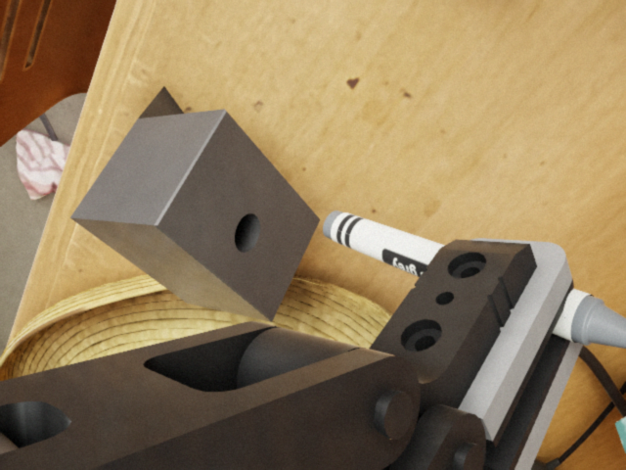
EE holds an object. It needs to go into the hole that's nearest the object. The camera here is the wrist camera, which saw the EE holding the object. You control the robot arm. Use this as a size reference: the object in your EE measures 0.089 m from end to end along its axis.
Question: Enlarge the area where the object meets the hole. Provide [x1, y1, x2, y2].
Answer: [190, 60, 490, 360]
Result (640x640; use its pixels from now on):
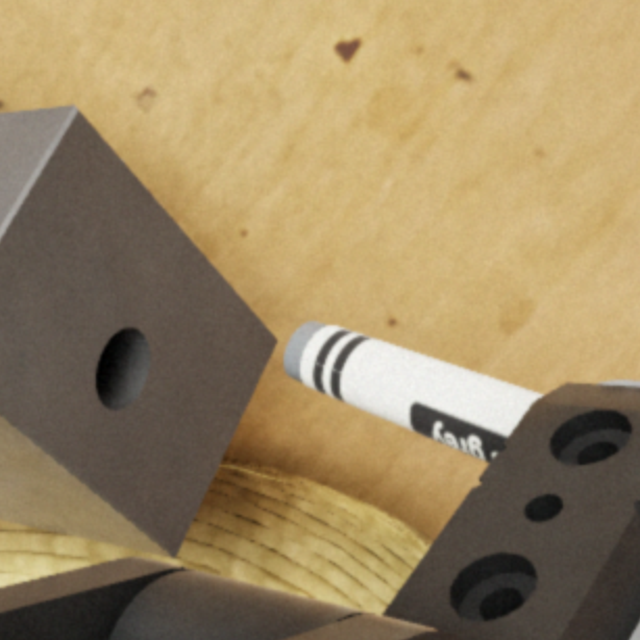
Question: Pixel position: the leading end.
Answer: (302, 348)
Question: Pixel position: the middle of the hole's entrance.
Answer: (123, 368)
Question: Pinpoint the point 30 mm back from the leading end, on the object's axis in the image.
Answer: (452, 404)
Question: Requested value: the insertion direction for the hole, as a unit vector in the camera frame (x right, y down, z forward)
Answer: [-0.77, -0.06, 0.64]
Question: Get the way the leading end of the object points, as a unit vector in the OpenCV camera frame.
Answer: [-0.53, -0.22, 0.82]
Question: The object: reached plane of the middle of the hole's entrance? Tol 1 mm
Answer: no
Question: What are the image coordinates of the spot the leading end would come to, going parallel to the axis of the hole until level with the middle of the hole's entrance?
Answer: (152, 339)
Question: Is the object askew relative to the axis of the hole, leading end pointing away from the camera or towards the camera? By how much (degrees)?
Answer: away, 17.3°
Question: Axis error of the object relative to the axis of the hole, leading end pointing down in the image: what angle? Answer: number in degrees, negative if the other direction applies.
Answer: -10.0
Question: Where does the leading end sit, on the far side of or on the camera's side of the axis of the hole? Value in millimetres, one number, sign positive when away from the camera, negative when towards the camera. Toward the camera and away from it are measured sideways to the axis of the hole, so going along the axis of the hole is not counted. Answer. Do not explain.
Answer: 5
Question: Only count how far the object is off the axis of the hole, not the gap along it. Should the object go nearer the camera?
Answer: Yes
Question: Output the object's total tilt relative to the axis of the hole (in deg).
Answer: 19.9°
